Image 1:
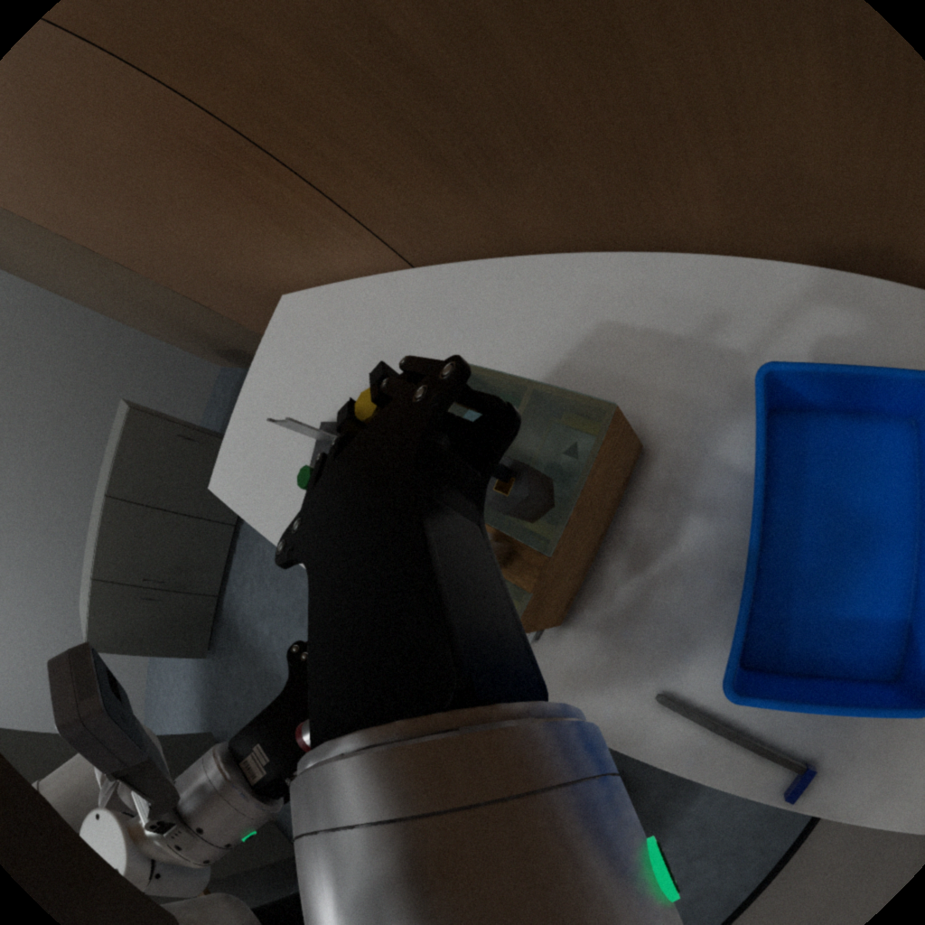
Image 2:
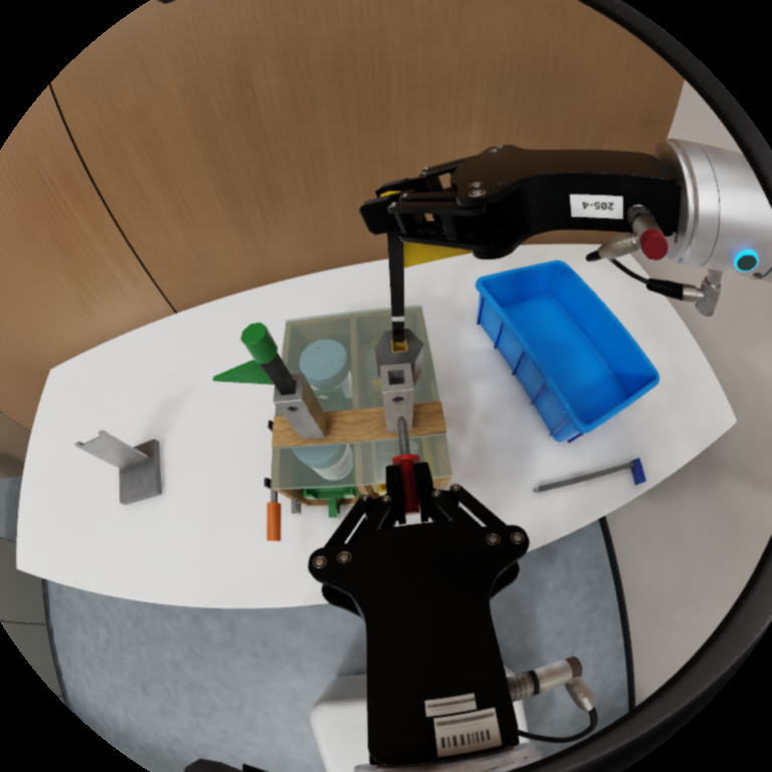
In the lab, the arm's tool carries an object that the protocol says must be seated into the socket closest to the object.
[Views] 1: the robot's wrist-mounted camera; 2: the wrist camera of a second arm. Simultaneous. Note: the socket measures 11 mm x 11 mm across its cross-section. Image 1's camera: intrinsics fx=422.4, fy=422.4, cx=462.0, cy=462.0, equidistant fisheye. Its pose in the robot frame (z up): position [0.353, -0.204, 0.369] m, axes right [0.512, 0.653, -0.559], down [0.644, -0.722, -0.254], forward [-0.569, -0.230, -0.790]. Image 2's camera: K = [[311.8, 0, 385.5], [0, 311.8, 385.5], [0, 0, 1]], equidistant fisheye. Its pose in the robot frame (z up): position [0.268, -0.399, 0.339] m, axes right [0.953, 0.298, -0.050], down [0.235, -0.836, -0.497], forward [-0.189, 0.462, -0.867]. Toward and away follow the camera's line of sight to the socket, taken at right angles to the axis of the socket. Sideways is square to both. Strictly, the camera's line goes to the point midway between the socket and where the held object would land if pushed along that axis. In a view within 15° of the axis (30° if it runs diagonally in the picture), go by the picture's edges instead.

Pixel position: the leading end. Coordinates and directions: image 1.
(507, 475)

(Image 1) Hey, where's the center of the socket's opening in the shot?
(504, 484)

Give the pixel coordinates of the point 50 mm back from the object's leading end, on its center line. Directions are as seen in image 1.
(463, 452)

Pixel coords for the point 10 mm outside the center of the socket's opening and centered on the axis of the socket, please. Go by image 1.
(496, 480)

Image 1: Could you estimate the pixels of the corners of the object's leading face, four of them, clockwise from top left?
(506, 466), (515, 472), (509, 483), (499, 477)

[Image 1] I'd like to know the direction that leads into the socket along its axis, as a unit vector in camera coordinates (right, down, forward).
[0.56, 0.25, 0.79]

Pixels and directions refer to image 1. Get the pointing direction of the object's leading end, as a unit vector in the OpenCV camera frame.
[0.55, 0.26, 0.79]

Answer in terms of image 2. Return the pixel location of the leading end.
(398, 339)

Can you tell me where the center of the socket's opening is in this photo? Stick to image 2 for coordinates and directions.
(399, 345)

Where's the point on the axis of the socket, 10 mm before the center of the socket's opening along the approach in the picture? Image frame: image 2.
(399, 337)

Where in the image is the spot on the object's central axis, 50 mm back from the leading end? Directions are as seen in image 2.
(397, 292)

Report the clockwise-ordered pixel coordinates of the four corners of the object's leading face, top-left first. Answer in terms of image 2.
(393, 335), (403, 335), (403, 342), (393, 343)

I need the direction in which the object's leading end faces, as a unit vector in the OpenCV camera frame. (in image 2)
[0.05, 0.50, 0.86]

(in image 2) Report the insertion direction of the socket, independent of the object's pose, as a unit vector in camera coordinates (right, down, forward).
[0.05, 0.50, 0.87]

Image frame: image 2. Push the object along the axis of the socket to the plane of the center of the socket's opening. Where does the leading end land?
(398, 339)

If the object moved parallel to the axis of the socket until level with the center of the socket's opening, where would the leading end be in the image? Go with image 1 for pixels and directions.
(508, 475)

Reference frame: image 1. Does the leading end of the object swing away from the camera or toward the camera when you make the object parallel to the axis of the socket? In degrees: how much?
0°

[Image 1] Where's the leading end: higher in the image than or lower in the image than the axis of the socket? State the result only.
Higher
